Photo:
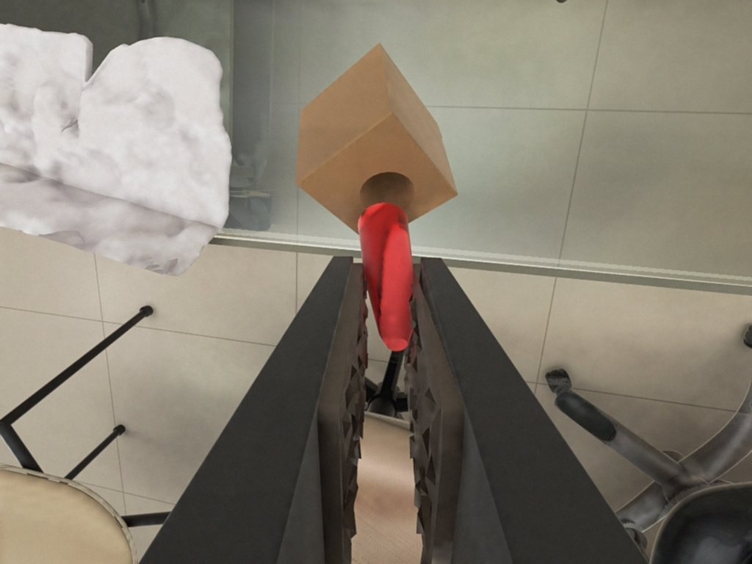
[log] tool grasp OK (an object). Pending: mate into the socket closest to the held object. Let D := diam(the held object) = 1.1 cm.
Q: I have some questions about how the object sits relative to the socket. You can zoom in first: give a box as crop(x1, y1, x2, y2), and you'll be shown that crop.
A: crop(220, 100, 510, 390)
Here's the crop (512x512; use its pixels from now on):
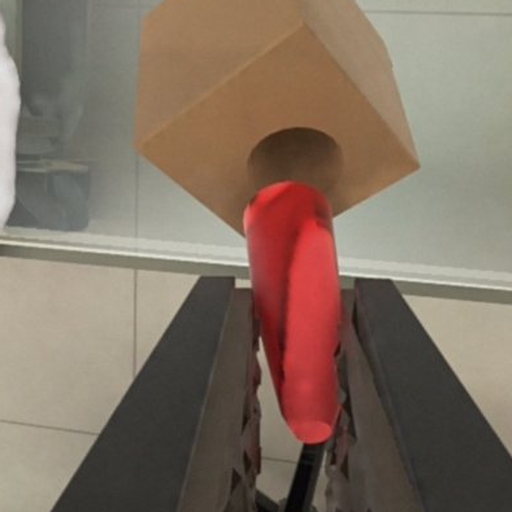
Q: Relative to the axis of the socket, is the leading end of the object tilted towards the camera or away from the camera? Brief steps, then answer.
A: If it were straight, the object would be seen about 45° from end-on
It's seen about 38° from end-on
Its tail end leans 45 - 38 = 7° towards the camera, so its leading end points away from the camera
=> away
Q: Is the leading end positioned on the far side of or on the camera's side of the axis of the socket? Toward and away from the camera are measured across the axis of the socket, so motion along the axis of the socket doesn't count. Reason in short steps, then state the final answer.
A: Leading end at (288, 219), socket at (295, 167)
Gap along the axis ≈ 5.9 mm
Pushed straight in, it lands at (284, 187)
Its miss has a component of 18.0 px away from the camera
Scale that way ≈ 5.93 px/mm
Offset = 18.0 / 5.93 = 3.0 mm
=> far side
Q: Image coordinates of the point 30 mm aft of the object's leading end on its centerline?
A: (310, 413)
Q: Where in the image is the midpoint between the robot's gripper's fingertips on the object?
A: (293, 385)
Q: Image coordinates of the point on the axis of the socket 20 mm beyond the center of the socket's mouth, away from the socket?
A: (311, 290)
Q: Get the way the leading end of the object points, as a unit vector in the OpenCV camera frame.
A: [-0.06, -0.72, 0.70]
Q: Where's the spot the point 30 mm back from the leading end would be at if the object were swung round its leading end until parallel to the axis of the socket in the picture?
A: (312, 435)
